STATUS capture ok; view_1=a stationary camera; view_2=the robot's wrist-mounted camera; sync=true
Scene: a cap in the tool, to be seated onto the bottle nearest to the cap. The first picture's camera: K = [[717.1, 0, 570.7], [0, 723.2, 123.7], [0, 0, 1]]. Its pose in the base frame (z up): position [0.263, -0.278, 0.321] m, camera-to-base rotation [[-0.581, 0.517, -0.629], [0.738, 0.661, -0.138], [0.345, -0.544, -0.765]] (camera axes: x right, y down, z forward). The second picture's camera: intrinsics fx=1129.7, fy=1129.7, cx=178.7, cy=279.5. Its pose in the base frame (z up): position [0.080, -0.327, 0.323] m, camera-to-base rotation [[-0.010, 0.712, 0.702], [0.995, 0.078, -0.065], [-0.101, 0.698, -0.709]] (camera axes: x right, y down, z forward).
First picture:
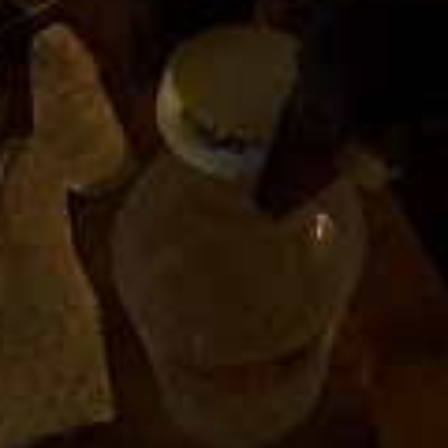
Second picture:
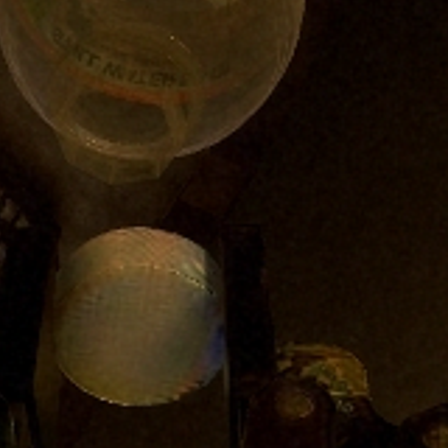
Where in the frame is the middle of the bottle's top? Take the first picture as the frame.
[246, 156]
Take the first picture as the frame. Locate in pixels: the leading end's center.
[243, 114]
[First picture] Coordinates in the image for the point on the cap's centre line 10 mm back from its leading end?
[254, 84]
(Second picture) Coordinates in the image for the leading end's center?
[140, 301]
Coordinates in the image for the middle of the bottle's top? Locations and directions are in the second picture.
[117, 134]
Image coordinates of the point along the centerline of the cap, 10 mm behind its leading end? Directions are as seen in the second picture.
[139, 339]
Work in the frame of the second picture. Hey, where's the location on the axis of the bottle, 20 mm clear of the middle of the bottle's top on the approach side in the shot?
[100, 206]
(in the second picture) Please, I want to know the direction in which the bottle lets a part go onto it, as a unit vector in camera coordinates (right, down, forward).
[0.10, -0.70, 0.71]
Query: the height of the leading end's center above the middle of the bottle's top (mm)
34
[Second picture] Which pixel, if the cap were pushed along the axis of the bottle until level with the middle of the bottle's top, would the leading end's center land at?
[164, 169]
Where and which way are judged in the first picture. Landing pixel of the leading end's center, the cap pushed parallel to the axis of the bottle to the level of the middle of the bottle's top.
[244, 198]
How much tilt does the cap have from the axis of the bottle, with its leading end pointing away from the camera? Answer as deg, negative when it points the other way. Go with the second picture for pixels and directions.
9.5
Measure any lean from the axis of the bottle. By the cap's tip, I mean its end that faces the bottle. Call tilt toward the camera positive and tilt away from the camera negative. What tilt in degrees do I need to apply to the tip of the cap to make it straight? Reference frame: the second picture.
+9.5°
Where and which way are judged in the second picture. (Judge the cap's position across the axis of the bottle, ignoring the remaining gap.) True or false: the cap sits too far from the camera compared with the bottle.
True
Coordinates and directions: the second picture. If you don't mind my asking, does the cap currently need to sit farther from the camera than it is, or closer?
closer
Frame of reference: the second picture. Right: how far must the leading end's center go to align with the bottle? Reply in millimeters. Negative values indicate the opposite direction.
-10
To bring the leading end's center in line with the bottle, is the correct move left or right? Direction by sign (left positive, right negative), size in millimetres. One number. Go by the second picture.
10
